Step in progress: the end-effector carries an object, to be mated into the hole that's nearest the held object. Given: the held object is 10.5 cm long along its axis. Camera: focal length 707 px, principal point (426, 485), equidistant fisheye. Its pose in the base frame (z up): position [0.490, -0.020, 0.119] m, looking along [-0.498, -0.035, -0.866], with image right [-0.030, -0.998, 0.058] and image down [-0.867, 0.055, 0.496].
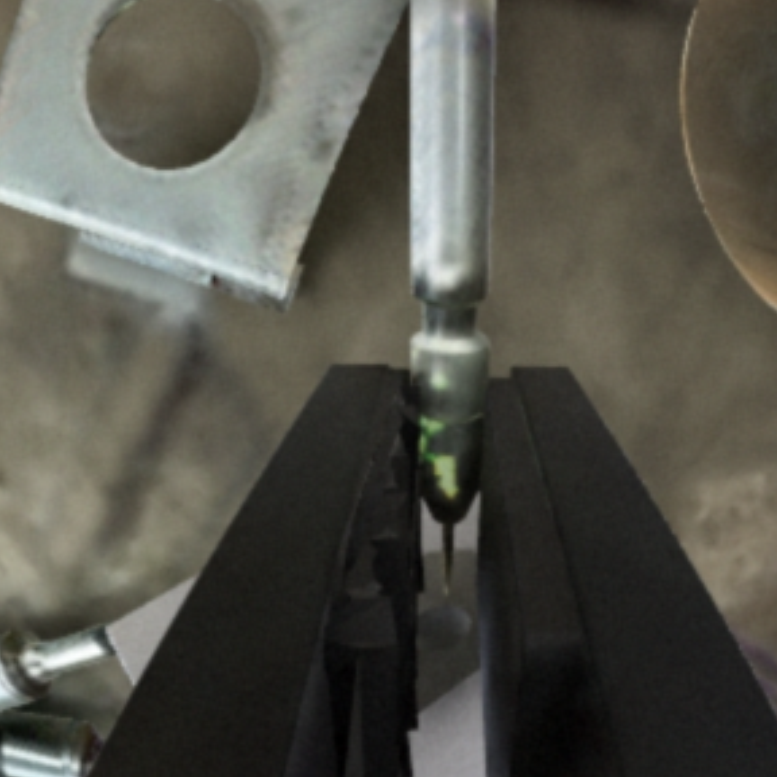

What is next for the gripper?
Tilt the object's tail end 12° left, pivoting on its leading end. Shift the object 2 mm left and 2 mm to the near side. Then slide it straight in.

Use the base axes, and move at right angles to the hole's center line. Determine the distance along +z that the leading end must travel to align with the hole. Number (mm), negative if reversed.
2

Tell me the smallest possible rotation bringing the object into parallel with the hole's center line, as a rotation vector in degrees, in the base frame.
[0, 0, 13]

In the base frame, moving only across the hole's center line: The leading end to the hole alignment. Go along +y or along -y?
+y

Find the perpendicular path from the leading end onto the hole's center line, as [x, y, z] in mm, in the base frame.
[-0.4, 1.8, 2.0]

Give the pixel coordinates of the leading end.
(447, 597)

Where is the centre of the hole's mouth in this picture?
(438, 628)

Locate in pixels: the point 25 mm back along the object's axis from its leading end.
(450, 410)

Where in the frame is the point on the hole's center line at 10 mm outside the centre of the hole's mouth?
(420, 565)

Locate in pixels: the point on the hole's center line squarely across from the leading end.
(433, 610)

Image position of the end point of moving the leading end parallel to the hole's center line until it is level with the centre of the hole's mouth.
(451, 614)
